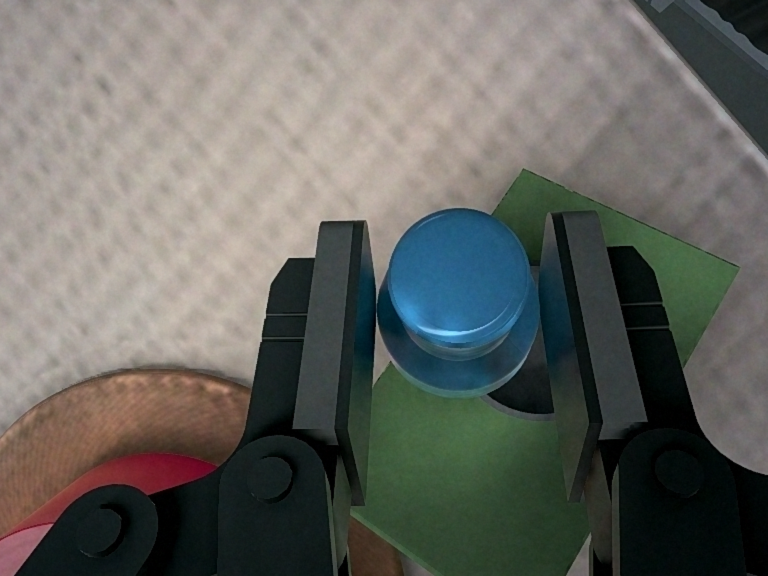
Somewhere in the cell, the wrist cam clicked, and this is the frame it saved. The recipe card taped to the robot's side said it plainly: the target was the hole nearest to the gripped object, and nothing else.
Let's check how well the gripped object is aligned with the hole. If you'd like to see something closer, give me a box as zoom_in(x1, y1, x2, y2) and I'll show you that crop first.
zoom_in(280, 100, 730, 550)
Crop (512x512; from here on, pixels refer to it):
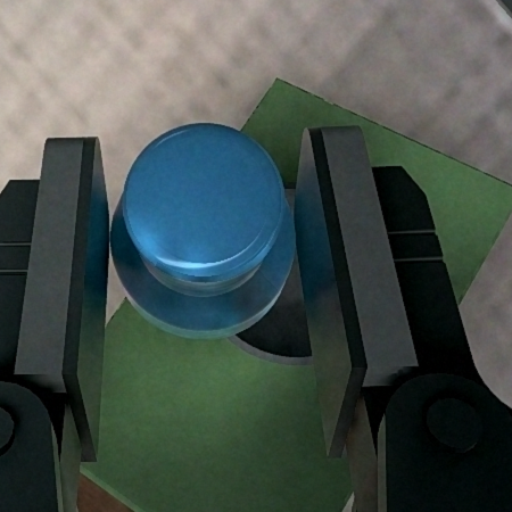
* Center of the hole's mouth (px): [294, 269]
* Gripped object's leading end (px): [201, 252]
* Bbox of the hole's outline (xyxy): [204, 188, 387, 357]
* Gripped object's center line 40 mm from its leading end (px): [202, 210]
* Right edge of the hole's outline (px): [386, 260]
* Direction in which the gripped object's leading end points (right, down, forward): [0.09, 0.17, 0.98]
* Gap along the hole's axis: 13 mm
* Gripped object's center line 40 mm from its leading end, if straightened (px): [172, 135]
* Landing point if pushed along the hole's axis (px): [207, 279]
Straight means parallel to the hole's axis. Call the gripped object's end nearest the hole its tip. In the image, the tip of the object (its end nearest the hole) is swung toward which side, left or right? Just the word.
left
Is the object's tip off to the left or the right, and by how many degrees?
The left, 4°
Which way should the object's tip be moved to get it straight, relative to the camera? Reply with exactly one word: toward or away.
toward
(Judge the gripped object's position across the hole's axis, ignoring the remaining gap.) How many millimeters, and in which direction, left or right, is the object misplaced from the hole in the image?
15 mm, left
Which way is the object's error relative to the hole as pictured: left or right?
Left
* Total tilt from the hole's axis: 15°
